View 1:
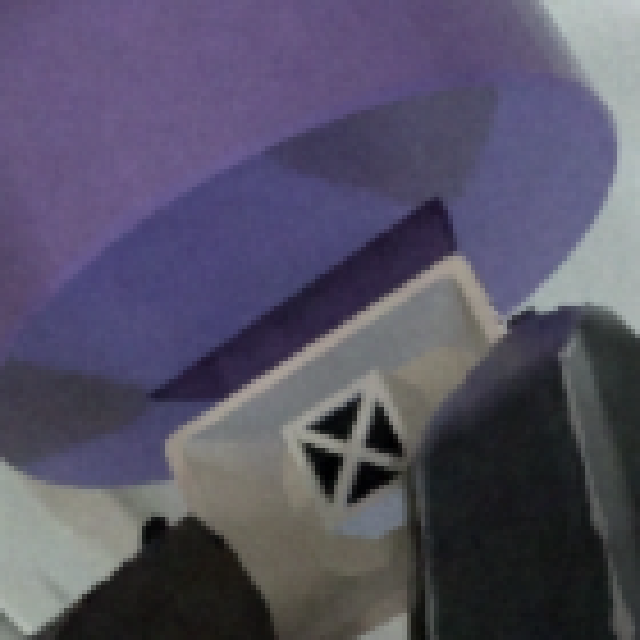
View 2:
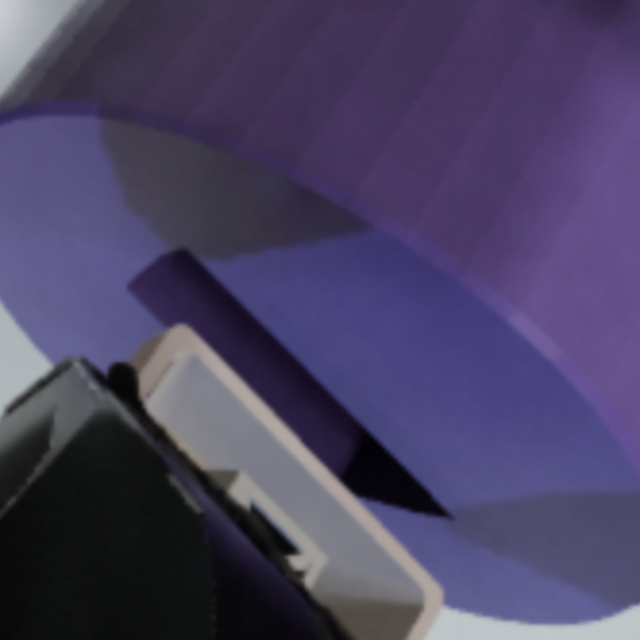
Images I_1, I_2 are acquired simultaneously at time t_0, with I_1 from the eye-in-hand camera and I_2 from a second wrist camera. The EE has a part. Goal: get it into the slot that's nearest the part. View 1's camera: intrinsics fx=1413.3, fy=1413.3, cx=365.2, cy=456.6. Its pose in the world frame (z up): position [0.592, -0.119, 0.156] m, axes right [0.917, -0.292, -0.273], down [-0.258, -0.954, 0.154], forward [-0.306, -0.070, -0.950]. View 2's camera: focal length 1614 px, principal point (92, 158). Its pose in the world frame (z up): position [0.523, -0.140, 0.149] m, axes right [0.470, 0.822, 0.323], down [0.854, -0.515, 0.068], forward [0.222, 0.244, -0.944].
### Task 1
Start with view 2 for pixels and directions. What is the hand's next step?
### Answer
Swing the part's rear end 2.7° away from the camera, pivoting on its leading end. Move the part 1.9 mm left and 2.2 mm away from the camera. Then push it straight in.
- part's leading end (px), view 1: (334, 362)
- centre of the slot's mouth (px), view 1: (315, 314)
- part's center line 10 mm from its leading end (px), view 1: (395, 495)
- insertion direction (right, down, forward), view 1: [-0.43, -0.85, 0.29]
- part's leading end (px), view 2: (271, 461)
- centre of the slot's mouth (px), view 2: (276, 389)
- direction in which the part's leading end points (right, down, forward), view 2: [0.53, -0.70, 0.48]
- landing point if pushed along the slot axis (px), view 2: (311, 394)
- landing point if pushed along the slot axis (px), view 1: (303, 302)
